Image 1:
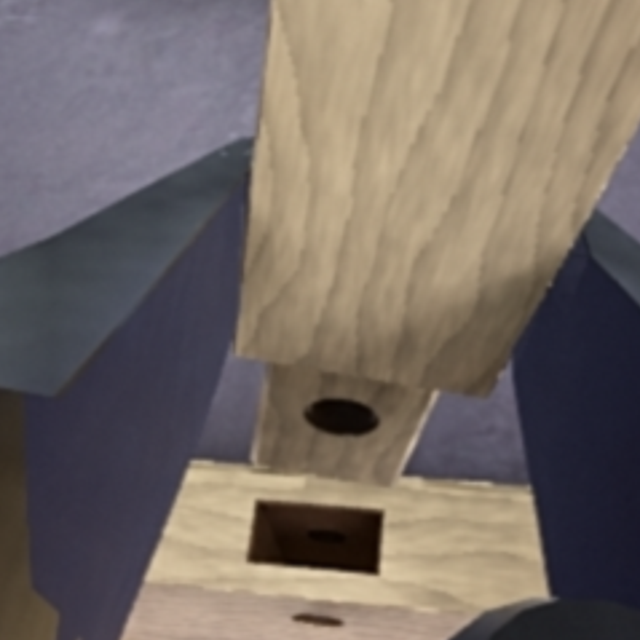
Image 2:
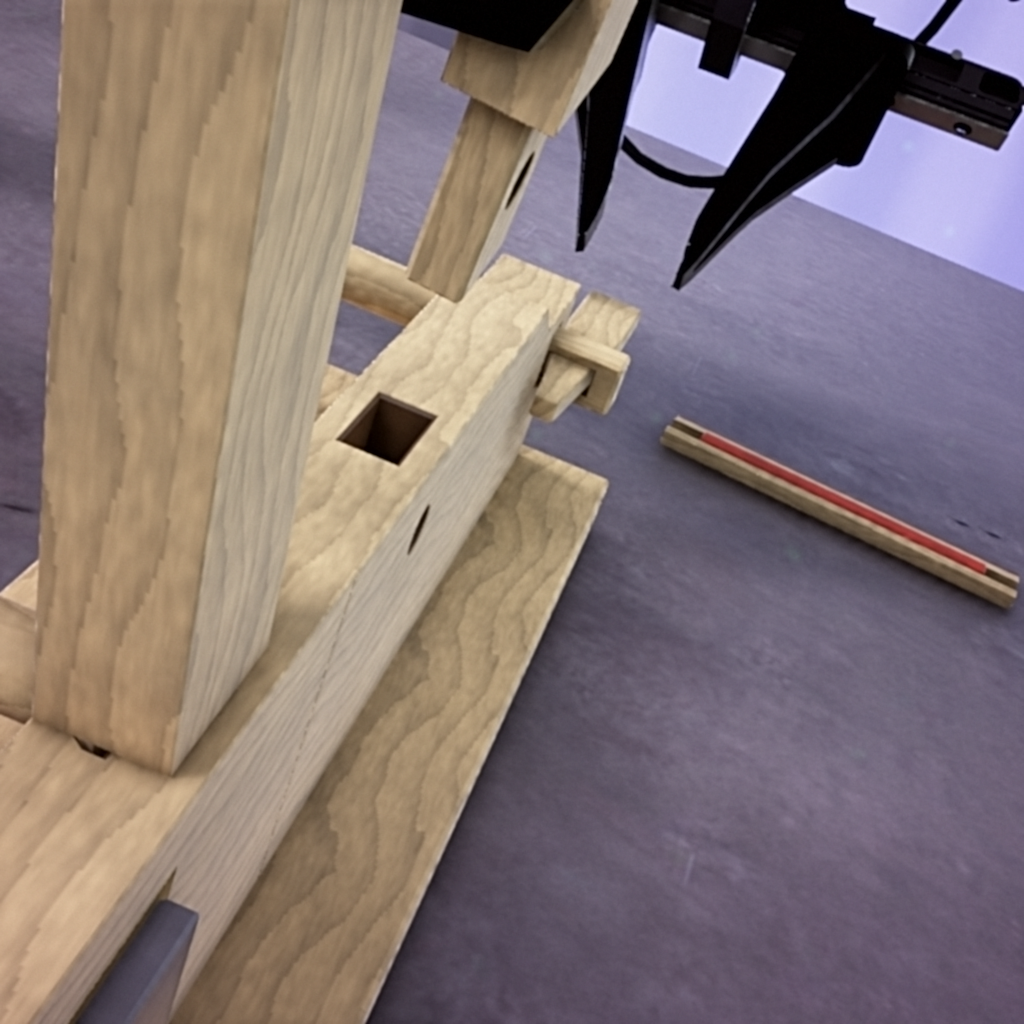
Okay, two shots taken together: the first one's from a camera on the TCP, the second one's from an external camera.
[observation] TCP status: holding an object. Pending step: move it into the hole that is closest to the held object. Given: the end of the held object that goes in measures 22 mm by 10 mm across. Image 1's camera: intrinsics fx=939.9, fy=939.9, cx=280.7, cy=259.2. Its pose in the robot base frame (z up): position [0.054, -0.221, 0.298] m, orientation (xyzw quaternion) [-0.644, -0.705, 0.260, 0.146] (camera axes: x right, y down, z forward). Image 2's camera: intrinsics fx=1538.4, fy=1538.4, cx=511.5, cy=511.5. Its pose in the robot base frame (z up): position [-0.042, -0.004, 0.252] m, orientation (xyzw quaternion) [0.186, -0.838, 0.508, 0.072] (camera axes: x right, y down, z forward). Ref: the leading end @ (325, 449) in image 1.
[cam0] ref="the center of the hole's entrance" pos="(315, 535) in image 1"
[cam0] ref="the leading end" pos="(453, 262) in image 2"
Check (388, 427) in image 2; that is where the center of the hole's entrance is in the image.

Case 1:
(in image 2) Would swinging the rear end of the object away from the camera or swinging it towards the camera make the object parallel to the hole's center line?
Away
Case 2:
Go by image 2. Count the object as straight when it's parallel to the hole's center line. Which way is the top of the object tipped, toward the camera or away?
toward
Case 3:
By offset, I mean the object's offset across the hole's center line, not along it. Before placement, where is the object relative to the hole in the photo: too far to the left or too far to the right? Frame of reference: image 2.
It's too far to the right.
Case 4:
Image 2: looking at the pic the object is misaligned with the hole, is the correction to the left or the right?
to the left
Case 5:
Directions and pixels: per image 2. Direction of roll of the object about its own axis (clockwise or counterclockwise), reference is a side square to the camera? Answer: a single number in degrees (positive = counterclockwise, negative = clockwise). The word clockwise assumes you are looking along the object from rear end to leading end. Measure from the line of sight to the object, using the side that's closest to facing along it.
-9
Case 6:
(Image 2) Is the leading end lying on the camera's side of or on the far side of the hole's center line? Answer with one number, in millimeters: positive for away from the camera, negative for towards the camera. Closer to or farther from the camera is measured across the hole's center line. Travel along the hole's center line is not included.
-5.1
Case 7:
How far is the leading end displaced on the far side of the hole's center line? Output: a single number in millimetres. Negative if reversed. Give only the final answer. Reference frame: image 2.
-5.1
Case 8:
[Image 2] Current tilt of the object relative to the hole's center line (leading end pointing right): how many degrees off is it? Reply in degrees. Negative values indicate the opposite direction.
-3
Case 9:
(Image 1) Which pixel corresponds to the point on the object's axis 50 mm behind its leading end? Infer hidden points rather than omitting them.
(387, 243)
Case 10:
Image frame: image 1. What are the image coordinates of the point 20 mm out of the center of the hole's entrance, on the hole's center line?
(303, 497)
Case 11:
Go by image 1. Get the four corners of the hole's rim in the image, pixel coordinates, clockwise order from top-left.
(257, 500), (382, 510), (377, 573), (248, 561)
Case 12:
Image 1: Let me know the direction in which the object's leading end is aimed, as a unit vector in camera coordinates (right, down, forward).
[-0.10, 0.61, 0.79]
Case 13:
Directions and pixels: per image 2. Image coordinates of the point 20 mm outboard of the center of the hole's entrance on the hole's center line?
(420, 327)
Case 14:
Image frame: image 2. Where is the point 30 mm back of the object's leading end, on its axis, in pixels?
(515, 106)
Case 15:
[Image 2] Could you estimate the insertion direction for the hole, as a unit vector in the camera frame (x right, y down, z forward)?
[-0.31, 0.82, 0.47]
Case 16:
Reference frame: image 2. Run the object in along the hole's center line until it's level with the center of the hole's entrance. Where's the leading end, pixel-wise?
(394, 442)
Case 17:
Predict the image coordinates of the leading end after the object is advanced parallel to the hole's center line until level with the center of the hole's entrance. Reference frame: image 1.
(342, 523)
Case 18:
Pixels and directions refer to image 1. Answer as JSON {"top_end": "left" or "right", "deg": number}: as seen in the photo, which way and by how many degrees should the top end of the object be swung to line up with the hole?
{"top_end": "left", "deg": 14}
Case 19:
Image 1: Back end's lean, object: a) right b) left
a
